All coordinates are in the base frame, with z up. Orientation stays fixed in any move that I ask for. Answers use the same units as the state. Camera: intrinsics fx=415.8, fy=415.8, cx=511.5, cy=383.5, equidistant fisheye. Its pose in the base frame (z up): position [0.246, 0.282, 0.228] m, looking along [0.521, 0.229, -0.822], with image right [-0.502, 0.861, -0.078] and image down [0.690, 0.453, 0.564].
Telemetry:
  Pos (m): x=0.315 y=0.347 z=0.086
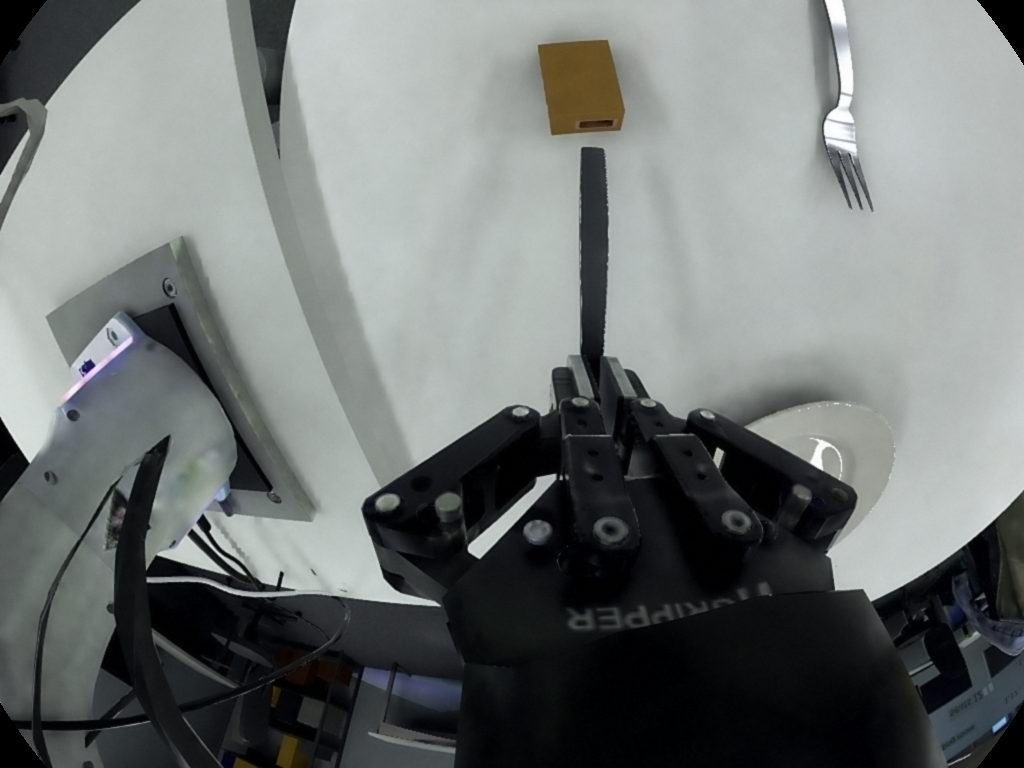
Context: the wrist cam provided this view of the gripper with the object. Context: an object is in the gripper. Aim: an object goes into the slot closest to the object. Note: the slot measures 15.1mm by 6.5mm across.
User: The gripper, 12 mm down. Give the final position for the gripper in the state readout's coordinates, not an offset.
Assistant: x=0.315 y=0.347 z=0.074
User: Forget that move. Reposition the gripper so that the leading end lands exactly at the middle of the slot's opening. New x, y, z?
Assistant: x=0.304 y=0.343 z=0.077
